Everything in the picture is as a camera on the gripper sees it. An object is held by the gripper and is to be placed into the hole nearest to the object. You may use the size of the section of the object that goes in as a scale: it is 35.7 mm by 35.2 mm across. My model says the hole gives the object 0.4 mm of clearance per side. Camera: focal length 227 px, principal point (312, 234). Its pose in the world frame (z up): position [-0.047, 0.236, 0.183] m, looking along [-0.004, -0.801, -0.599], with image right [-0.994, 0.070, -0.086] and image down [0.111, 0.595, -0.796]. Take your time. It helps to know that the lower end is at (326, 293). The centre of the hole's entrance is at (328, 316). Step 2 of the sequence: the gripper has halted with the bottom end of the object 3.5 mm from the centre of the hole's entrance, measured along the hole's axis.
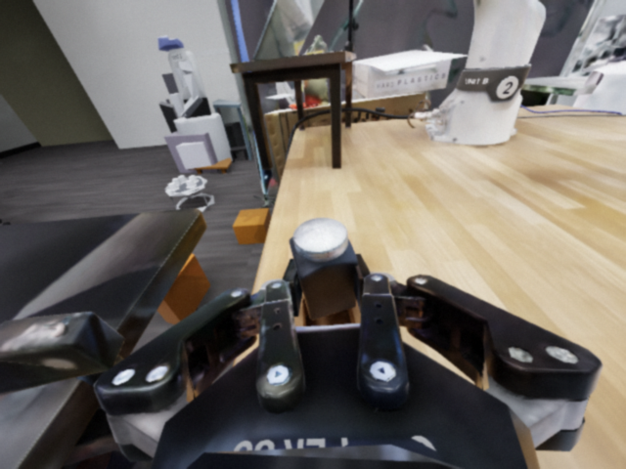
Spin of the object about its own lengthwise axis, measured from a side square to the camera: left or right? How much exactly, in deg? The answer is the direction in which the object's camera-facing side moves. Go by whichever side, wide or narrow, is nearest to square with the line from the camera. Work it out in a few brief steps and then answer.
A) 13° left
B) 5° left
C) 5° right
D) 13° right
Across its lower end, its midline runs from (304, 300) to (348, 287)
Square to the camera, that would run from (304, 295) to (349, 291)
So it's rolled about 13° right
=> D
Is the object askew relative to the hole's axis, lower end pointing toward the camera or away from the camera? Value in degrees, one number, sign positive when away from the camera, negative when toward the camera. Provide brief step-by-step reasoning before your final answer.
Lower end at (326, 293)
50 mm back along its center line: (322, 251)
If it were straight, that would be at (322, 243)
The difference has a component of 7.0 px toward the camera
At about 1.03 px/mm, that's 7.0 / 1.03 = 6.8 mm
Its back end leans asin(6.8 / 50) = 8° that way, so its lower end points away from the camera
=> +8
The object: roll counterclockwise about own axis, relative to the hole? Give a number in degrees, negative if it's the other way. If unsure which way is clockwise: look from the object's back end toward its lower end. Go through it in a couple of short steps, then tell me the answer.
Across its lower end, its midline runs from (304, 300) to (348, 287)
Matched to the hole, that would run from (304, 296) to (349, 290)
So it's rolled about 11° counterclockwise
=> +11
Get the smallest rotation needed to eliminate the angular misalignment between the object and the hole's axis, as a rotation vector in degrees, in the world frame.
[8, -1, 0]
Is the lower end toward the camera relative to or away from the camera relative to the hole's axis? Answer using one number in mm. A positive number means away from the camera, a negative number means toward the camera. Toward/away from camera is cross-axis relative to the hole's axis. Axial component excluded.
+17.9
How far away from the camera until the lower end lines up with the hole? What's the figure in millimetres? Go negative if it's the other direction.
-17.9
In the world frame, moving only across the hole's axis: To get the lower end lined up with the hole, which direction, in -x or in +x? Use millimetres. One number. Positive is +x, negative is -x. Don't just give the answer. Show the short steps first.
Move right ≈ -0.3 mm, along [-1.00, 0.05, 0.00]
Move away from the camera ≈ -17.9 mm, along [-0.05, -1.00, 0.00]
x: -0.3 × -1.0 + -17.9 × -0.05 = 1.2 mm
=> +1.2
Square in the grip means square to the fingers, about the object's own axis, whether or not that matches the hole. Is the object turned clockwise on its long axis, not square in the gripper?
No
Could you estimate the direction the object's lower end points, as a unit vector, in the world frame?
[-0.02, -0.13, -0.99]
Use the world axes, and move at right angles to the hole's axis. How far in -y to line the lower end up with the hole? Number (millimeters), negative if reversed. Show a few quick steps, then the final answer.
Move right ≈ -0.3 mm, along [-1.00, 0.05, 0.00]
Move away from the camera ≈ -17.9 mm, along [-0.05, -1.00, 0.00]
y: -0.3 × 0.05 + -17.9 × -1.0 = 17.9 mm
=> -17.9
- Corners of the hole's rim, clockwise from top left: (302, 299), (348, 293), (359, 337), (303, 344)
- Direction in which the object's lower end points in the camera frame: [0.09, 0.71, 0.70]
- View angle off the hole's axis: 33°
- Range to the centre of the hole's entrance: 17.4 cm
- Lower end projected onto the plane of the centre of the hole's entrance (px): (327, 296)
